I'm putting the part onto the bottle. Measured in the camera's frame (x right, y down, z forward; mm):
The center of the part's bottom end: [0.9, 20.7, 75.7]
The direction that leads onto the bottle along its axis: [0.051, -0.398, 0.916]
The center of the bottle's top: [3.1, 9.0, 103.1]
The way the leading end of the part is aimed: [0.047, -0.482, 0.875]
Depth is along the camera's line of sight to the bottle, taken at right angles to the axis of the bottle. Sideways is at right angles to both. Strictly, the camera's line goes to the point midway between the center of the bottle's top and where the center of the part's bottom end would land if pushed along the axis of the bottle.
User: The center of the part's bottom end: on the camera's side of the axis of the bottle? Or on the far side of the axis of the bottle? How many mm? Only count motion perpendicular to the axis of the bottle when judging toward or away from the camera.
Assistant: 0 mm
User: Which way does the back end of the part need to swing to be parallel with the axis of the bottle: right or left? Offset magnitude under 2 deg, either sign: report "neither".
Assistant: neither
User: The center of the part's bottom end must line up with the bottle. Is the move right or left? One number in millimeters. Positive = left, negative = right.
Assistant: -1
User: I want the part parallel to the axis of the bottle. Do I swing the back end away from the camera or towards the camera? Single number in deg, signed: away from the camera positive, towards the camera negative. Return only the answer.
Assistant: -5
